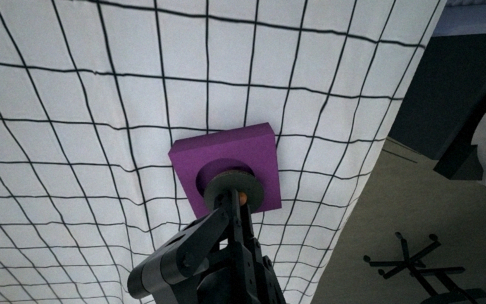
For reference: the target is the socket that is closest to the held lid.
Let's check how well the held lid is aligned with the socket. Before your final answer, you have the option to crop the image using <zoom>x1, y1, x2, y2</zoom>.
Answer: <zoom>150, 130, 290, 270</zoom>
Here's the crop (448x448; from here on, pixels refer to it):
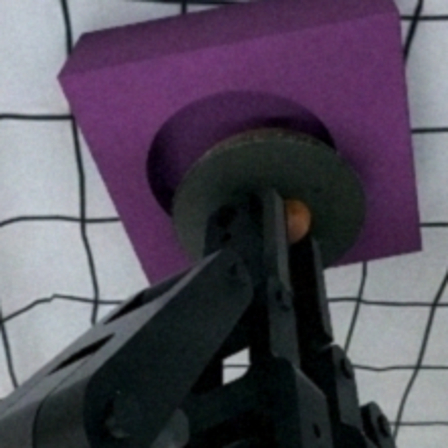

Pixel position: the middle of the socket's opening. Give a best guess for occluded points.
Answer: (243, 171)

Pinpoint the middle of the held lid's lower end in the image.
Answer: (268, 193)

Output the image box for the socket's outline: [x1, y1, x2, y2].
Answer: [146, 90, 338, 241]

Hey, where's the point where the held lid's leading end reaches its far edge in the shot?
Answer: (269, 251)

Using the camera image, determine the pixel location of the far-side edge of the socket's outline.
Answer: (246, 241)

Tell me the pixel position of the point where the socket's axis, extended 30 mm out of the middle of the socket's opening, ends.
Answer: (243, 241)

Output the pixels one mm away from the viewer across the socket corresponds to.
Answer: 2.5

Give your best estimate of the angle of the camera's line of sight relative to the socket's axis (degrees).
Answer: 39

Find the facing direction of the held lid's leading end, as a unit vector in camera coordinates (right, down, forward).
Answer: [-0.08, -0.48, 0.87]

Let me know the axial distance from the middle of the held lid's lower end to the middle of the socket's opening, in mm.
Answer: 1.1

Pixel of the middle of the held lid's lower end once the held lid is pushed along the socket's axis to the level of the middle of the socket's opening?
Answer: (268, 190)

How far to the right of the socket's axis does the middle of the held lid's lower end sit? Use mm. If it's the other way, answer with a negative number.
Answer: 7.9

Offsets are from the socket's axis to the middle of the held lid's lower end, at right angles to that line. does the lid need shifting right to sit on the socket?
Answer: no

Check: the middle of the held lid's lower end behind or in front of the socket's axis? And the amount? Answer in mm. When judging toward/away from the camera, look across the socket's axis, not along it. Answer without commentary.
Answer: 8.4 mm behind

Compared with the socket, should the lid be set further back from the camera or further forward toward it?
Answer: Further forward

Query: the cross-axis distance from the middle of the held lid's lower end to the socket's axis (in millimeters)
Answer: 11.5
